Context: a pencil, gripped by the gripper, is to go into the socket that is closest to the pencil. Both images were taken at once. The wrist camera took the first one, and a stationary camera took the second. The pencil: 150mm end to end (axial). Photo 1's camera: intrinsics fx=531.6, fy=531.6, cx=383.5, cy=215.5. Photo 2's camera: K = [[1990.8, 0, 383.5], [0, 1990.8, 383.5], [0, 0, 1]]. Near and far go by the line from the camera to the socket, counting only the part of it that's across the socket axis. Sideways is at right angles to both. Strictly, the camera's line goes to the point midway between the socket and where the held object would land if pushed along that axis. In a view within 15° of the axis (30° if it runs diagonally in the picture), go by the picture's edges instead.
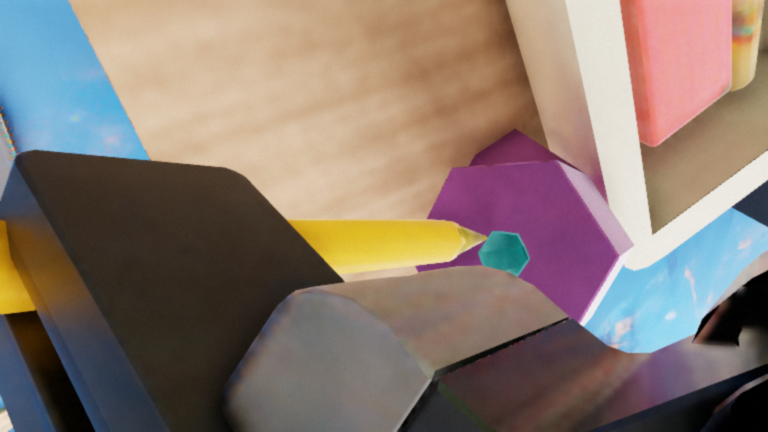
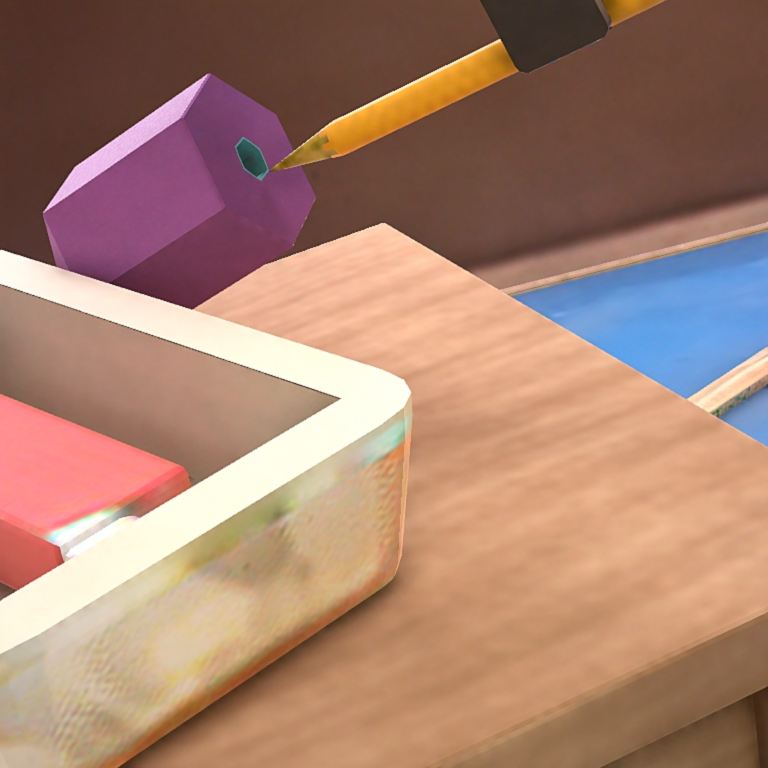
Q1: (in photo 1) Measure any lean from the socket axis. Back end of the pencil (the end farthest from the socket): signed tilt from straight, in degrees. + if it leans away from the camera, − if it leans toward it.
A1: 8°
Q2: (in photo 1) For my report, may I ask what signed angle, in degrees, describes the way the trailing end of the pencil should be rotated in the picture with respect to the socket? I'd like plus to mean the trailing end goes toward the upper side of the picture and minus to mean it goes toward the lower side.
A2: -2°
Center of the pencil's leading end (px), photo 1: (486, 237)
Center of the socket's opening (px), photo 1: (503, 255)
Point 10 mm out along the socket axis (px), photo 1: (489, 258)
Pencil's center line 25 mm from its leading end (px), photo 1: (422, 241)
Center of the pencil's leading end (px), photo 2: (270, 171)
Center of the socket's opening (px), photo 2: (251, 158)
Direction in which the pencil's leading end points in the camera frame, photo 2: [-0.85, 0.36, 0.39]
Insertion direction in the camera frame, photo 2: [-0.76, 0.42, 0.50]
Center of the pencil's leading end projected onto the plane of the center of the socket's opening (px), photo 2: (261, 176)
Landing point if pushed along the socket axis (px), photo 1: (490, 237)
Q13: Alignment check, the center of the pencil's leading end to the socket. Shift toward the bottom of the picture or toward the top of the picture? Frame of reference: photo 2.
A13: Up
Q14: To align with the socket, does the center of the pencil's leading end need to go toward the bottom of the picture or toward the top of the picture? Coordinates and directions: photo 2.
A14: Up
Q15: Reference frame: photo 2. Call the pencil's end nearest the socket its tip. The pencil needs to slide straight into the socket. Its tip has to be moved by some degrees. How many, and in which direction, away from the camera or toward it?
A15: 6 degrees, away from the camera.
